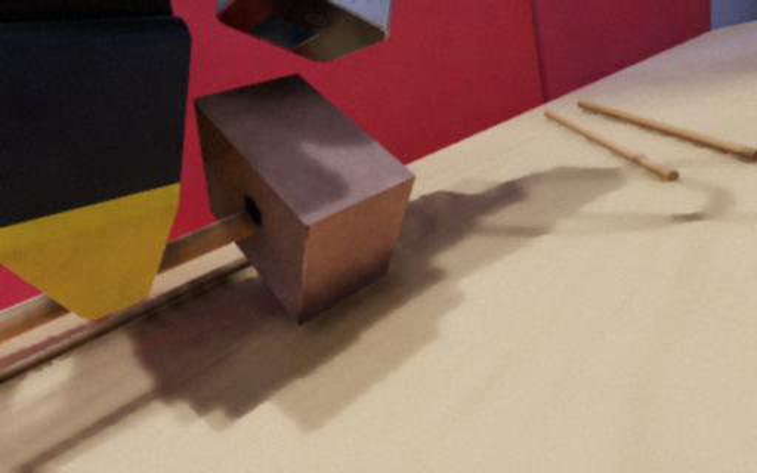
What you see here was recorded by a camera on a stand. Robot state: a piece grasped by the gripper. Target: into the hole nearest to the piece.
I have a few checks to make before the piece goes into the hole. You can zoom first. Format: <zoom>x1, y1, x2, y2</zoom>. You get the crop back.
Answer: <zoom>160, 150, 310, 300</zoom>
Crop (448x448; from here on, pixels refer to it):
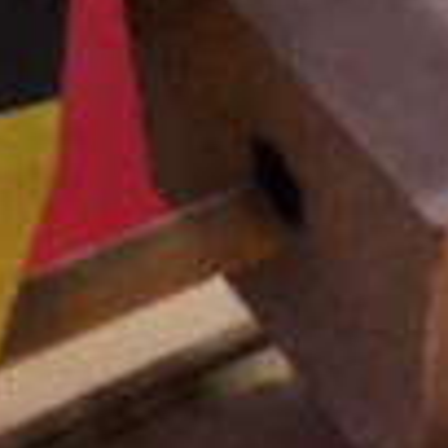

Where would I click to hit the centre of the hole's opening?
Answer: (277, 183)

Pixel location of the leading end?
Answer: (265, 215)

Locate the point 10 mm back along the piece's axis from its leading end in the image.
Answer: (175, 253)

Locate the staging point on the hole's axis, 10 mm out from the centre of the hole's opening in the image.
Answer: (186, 220)

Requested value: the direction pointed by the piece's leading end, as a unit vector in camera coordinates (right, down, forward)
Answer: [0.74, -0.40, 0.54]

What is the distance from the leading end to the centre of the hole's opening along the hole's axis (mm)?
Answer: 2

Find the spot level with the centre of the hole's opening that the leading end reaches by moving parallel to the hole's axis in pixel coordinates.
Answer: (280, 209)

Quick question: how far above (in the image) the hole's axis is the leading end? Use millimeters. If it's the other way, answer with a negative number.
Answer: -3

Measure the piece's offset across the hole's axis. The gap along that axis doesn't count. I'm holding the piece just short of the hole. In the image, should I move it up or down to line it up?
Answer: up

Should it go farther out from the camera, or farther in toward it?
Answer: Farther in toward the camera, 3 mm.

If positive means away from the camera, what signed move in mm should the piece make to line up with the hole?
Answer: -3 mm
